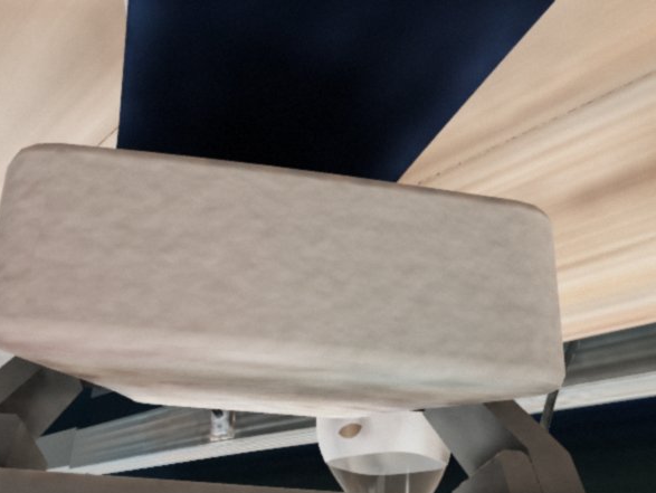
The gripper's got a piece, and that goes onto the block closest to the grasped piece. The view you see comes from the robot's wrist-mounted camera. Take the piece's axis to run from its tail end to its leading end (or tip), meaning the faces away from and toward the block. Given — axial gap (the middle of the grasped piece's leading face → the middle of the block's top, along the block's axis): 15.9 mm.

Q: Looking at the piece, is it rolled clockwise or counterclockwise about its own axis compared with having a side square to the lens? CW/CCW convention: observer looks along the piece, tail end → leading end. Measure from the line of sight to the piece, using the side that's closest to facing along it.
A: Clockwise

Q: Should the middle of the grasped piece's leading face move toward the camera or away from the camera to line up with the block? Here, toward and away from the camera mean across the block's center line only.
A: Toward

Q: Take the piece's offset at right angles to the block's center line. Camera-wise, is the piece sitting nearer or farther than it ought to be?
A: farther

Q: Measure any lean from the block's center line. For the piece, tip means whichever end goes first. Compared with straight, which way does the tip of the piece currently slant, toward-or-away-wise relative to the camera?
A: Toward the camera

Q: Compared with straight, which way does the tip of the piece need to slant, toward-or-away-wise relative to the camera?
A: Away from the camera

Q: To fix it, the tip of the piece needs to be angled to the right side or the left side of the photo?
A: It needs to be angled to the left side.

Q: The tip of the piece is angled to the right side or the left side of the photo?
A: It is angled to the right side.

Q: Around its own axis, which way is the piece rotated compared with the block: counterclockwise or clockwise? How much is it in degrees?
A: Counterclockwise, 14°

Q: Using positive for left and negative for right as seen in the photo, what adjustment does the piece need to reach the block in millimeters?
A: +4.7 mm

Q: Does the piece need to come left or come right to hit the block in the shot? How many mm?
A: Left, 4.7 mm

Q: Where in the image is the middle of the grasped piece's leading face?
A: (263, 292)

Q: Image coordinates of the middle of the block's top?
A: (246, 190)

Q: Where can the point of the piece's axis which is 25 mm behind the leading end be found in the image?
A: (257, 397)

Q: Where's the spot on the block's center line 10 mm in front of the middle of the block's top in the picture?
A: (244, 225)

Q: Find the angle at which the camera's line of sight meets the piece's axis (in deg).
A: 73°

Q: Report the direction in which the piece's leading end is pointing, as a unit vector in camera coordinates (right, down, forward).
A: [0.08, -0.97, 0.23]

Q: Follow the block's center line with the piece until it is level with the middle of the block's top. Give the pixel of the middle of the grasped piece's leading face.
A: (264, 238)

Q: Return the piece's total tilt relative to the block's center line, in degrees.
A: 14°
